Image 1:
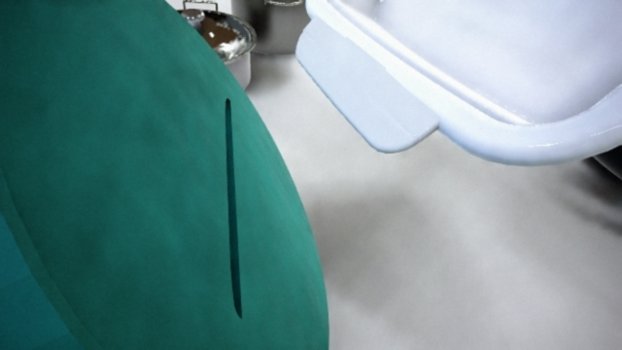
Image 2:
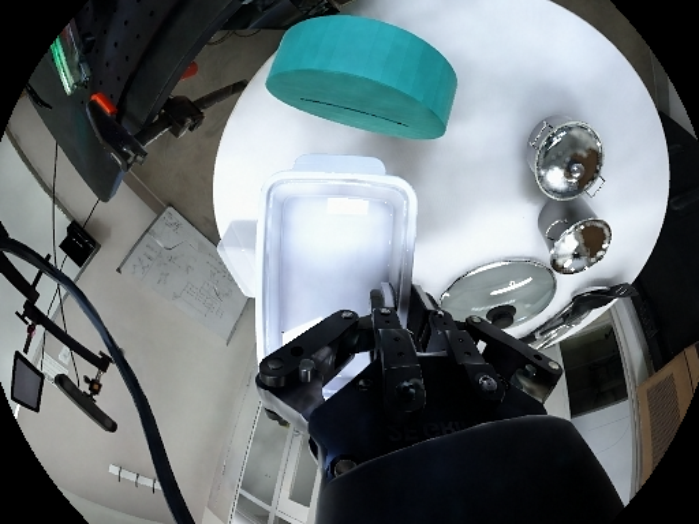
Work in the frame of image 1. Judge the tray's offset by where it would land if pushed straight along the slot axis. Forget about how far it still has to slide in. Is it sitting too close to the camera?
Yes
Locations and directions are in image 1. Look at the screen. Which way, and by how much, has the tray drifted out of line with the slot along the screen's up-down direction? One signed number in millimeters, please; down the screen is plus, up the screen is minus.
-7.3 mm
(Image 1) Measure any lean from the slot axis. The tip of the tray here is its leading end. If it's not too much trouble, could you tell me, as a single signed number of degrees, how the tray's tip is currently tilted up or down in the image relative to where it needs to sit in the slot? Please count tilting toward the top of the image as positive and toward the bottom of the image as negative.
-17°
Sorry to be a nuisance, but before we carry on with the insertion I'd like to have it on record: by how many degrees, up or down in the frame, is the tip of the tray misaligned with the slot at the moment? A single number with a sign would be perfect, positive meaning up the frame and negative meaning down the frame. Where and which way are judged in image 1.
-17°
